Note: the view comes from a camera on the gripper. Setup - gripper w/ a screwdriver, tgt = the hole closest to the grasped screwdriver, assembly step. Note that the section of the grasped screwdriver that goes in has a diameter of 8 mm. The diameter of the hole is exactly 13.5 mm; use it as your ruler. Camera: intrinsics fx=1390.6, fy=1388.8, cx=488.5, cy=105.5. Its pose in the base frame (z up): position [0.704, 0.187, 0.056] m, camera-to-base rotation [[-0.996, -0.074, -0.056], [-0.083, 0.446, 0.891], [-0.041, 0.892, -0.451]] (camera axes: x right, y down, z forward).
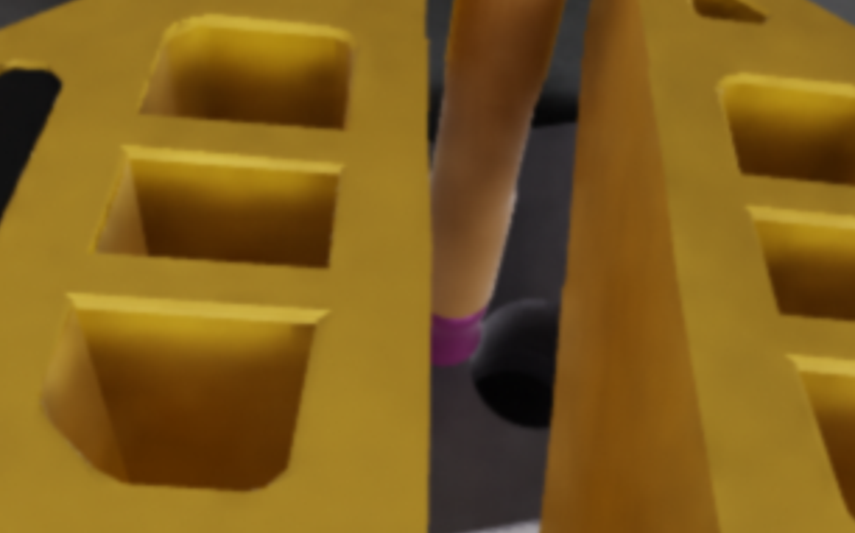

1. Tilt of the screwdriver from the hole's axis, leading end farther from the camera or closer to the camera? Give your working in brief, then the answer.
If it were straight, the screwdriver would be seen about 17° from end-on
It's seen about 30° from end-on
Its rear end leans 30 - 17 = 13° farther from the camera, so its leading end points closer to the camera
Final answer: closer
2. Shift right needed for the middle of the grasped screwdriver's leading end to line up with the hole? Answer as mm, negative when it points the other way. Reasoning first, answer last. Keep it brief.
Leading end at (441, 334), hole at (535, 362)
Gap along the axis ≈ 1.6 mm
Pushed straight in, it lands at (440, 339)
Its miss has a component of 97.6 px left
Scale that way ≈ 9.78 px/mm
Offset = 97.6 / 9.78 = 10.0 mm
Final answer: 10.0
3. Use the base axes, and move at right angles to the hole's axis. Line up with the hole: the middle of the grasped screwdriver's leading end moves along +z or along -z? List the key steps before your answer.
Move right ≈ 10.0 mm, along [-0.97, 0.00, 0.23]
Move farther from the camera ≈ 0.5 mm, along [-0.23, 0.00, -0.97]
z: 10.0 × 0.23 + 0.5 × -0.97 = 1.8 mm
Final answer: +z
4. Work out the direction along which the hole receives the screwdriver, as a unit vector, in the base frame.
[0.00, 1.00, 0.00]
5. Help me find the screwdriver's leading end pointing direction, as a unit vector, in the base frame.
[0.04, 0.97, 0.22]
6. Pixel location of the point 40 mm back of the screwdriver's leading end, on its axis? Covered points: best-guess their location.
(492, 81)
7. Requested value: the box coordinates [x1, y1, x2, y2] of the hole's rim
[469, 299, 601, 428]
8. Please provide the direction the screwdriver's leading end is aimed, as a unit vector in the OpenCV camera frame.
[-0.13, 0.63, 0.77]
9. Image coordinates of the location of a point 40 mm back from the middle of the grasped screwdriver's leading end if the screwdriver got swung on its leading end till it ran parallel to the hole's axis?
(469, 176)
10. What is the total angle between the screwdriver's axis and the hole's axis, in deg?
13°
